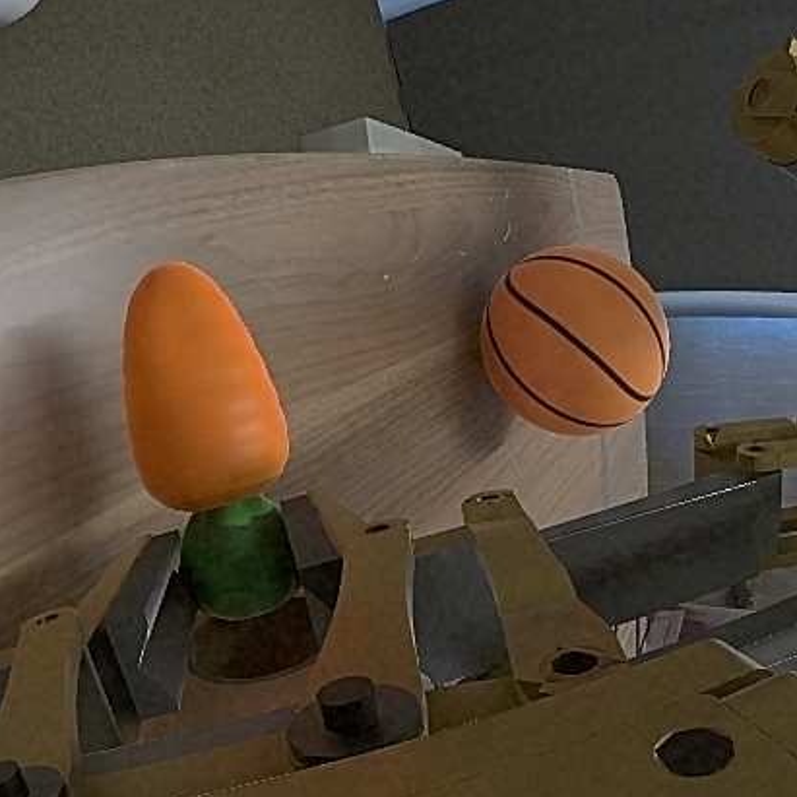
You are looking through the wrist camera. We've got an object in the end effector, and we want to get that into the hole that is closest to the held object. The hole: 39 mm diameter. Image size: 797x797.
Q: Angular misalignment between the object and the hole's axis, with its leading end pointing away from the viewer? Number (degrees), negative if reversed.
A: -13

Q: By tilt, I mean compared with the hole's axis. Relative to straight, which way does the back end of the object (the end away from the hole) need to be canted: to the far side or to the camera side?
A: Camera side

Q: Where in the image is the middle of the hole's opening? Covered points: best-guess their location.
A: (263, 634)

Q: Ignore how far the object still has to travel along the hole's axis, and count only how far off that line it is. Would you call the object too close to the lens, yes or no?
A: No

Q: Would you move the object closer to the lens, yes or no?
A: Yes

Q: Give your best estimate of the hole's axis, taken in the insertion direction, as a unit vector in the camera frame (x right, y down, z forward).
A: [0.21, 0.89, 0.40]

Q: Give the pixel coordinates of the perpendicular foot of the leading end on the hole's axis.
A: (261, 625)

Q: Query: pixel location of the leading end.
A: (256, 612)

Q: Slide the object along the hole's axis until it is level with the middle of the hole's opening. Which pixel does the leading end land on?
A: (258, 621)

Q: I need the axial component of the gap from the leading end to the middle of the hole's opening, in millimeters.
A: 2.8

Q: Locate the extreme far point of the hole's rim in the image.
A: (254, 601)

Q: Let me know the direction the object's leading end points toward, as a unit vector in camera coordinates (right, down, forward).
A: [0.24, 0.95, 0.18]

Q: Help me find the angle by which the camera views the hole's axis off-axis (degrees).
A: 61

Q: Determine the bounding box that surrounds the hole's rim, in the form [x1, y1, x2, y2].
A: [191, 596, 338, 678]

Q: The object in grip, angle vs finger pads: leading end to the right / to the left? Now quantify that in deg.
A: 1° left
